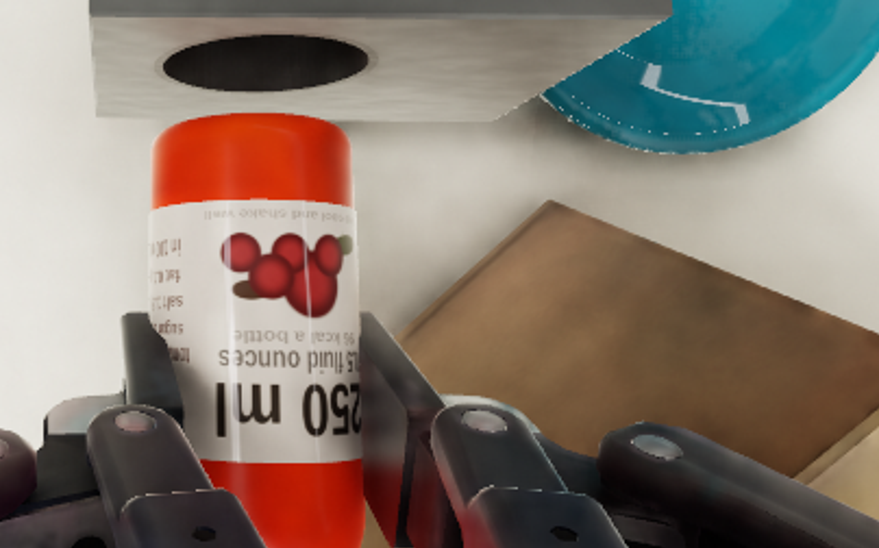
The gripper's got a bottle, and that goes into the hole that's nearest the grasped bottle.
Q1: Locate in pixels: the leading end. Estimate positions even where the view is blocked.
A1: (249,130)
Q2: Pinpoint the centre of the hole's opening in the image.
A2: (263,66)
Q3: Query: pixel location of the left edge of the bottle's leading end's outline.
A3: (156,132)
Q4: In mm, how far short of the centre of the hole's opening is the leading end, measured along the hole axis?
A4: 11.2 mm
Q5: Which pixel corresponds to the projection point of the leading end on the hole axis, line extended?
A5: (264,129)
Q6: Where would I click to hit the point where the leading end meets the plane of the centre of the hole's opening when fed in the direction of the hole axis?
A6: (248,67)
